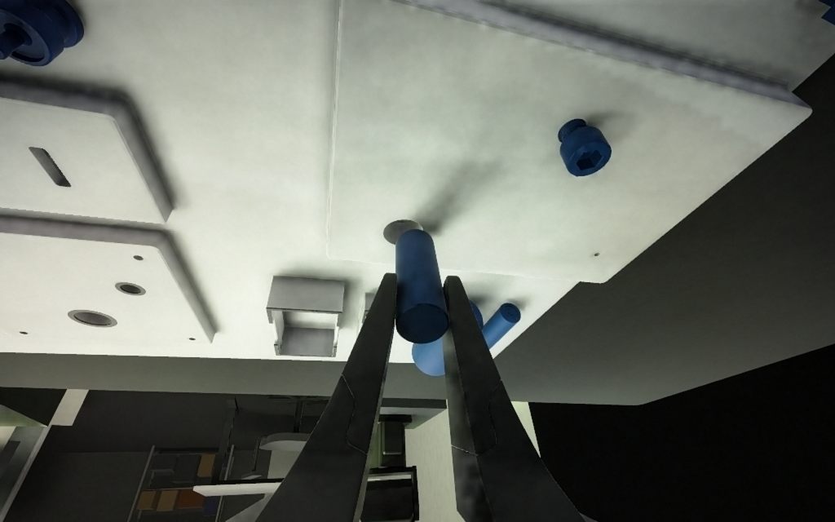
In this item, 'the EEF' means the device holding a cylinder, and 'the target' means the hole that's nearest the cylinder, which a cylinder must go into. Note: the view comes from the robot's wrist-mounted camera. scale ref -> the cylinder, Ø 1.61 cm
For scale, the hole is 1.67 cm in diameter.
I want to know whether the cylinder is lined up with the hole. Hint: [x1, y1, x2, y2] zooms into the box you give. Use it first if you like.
[280, 150, 540, 410]
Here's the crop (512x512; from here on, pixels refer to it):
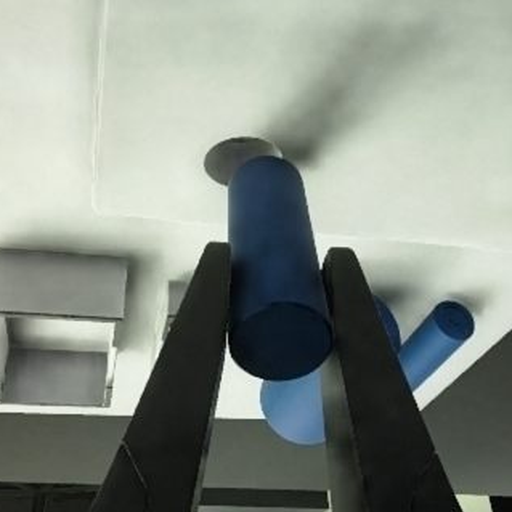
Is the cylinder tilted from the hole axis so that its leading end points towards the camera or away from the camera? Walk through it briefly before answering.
If it were straight, the cylinder would be seen about 52° from end-on
It's seen about 29° from end-on
Its tail end leans 52 - 29 = 23° towards the camera, so its leading end points away from the camera
=> away
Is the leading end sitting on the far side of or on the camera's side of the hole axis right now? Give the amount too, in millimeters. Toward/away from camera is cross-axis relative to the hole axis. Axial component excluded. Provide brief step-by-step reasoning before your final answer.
Leading end at [265, 188], hole at [243, 164]
Gap along the axis ≈ 5.8 mm
Pushed straight in, it lands at [264, 167]
Its miss has a component of 4.5 px away from the camera
Scale that way ≈ 2.99 px/mm
Offset = 4.5 / 2.99 = 1.5 mm
=> far side, 1.5 mm
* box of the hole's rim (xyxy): [204, 137, 282, 188]
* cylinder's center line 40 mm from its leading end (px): [277, 307]
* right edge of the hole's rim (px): [282, 161]
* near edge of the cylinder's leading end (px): [264, 154]
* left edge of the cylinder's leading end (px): [227, 190]
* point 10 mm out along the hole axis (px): [245, 200]
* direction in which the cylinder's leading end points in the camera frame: [-0.05, -0.52, 0.85]
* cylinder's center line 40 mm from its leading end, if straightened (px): [278, 363]
